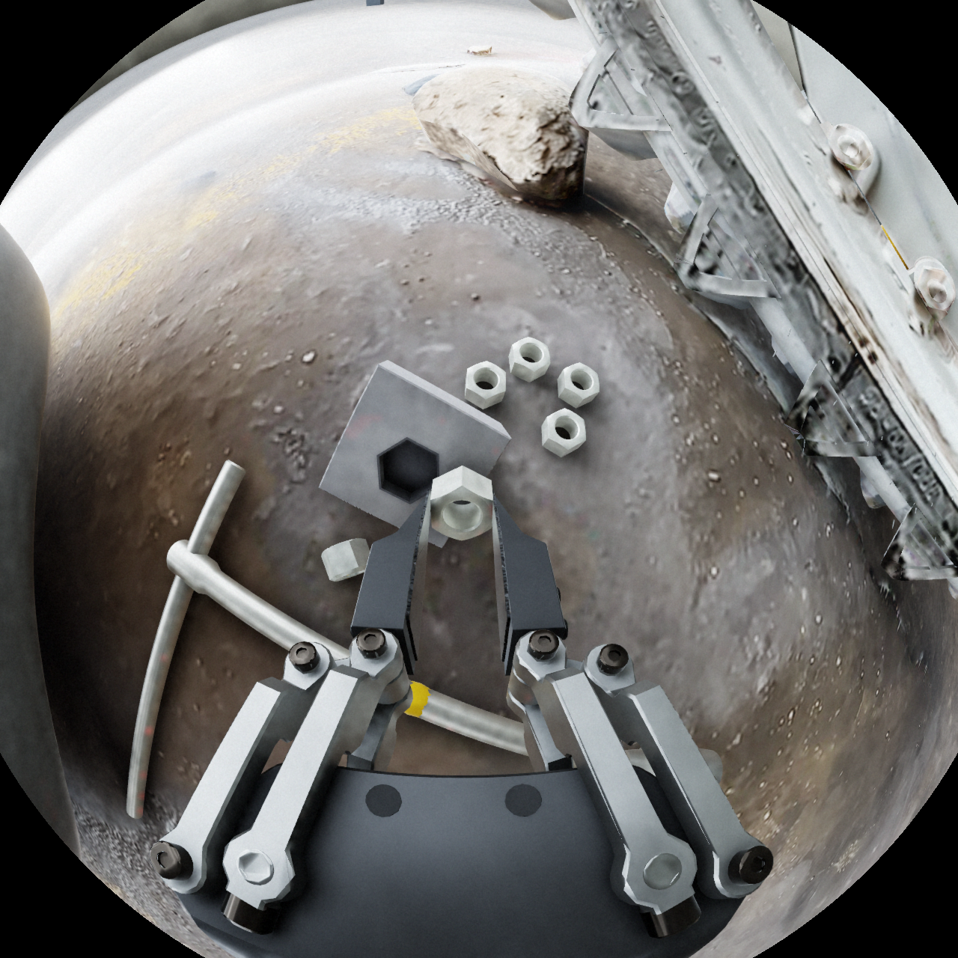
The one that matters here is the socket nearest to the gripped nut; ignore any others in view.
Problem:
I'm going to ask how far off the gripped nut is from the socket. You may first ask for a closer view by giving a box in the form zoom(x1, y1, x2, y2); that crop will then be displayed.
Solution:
zoom(350, 370, 590, 610)
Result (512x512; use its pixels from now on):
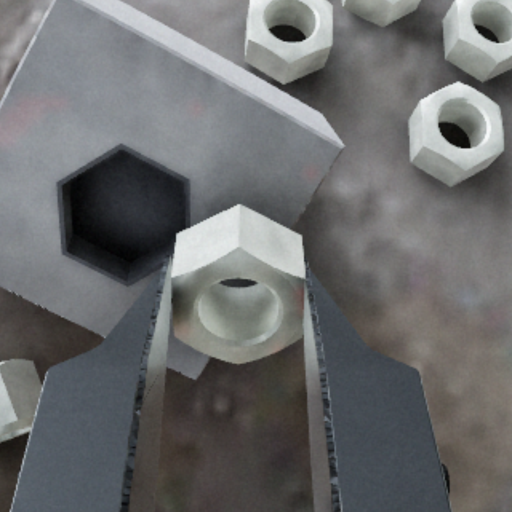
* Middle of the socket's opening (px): (124, 217)
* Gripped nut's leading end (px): (239, 258)
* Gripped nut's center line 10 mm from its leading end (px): (238, 296)
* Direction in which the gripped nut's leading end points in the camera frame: [-0.03, -0.55, 0.83]
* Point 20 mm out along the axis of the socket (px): (114, 264)
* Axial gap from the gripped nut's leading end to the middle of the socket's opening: 5.7 mm
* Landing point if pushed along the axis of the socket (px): (237, 245)
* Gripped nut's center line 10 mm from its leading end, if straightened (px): (242, 284)

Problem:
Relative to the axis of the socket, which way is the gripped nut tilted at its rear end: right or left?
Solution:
Left

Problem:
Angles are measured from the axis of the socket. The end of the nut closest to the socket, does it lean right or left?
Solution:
It leans right.

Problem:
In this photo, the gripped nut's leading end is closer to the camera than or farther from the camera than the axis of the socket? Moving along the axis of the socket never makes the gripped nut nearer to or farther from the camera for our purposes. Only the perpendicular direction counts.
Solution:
Farther

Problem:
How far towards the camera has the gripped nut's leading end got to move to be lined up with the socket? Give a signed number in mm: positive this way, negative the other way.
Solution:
4.6

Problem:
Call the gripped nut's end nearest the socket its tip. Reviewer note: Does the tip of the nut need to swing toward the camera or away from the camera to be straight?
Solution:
The tip needs to swing 12.6° away from the camera.

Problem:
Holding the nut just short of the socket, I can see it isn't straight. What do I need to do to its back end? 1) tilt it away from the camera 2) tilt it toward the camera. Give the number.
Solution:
2
